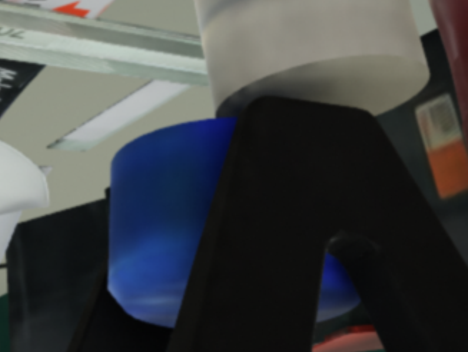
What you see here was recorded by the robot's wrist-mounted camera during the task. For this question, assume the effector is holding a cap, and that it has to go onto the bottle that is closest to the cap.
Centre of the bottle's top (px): (322, 98)
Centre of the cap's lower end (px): (236, 166)
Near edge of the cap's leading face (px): (222, 117)
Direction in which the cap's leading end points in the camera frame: [-0.03, -0.85, 0.52]
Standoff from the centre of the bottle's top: 4.5 mm
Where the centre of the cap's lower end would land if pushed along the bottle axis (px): (229, 129)

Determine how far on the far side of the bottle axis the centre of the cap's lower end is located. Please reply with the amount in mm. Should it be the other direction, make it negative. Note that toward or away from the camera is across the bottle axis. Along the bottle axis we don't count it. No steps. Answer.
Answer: +4.1

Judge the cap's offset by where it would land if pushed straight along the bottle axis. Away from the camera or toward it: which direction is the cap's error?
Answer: Away from the camera.

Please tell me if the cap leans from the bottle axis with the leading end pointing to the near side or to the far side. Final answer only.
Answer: Far side

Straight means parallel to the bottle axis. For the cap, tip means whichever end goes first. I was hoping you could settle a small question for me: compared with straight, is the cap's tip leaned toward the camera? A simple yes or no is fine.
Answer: No

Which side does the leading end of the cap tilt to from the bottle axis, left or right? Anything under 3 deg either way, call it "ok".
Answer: Right

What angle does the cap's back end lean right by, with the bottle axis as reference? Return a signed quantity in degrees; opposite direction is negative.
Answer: -8
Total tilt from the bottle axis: 9 deg
